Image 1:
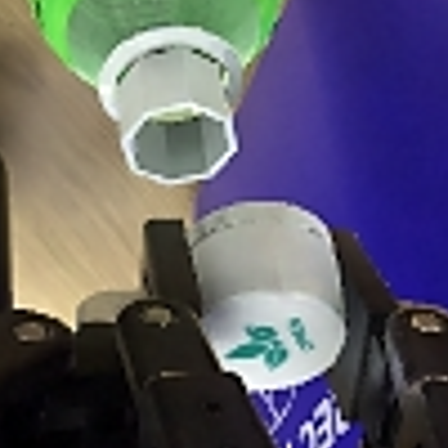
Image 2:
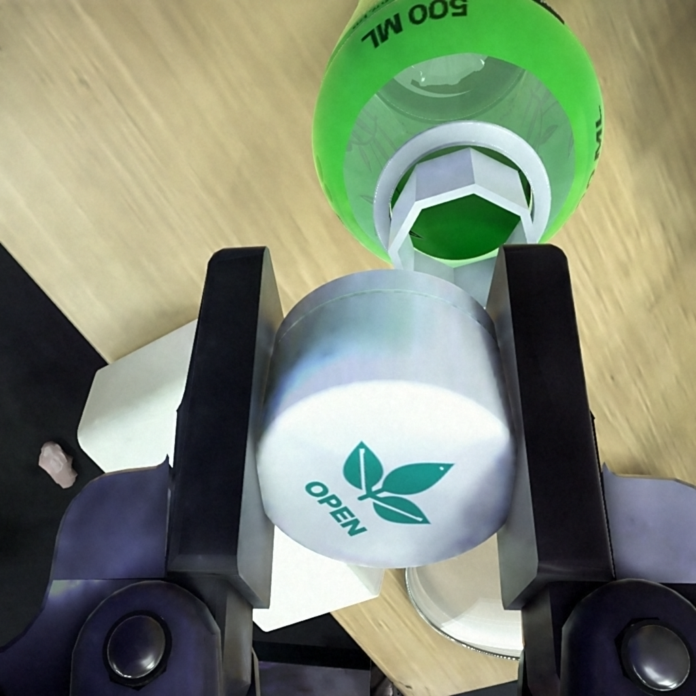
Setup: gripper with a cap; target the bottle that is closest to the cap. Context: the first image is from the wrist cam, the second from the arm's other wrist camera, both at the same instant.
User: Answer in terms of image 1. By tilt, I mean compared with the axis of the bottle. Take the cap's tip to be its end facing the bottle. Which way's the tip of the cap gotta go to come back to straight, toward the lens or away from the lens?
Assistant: Toward
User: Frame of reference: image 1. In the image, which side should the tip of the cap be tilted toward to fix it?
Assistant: Left
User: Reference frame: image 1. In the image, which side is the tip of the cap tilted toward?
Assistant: Right
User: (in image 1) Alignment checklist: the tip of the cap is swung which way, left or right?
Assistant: right
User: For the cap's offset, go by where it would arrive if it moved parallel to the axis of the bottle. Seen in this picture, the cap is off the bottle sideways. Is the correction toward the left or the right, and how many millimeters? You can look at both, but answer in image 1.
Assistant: Toward the left, 11.1 mm
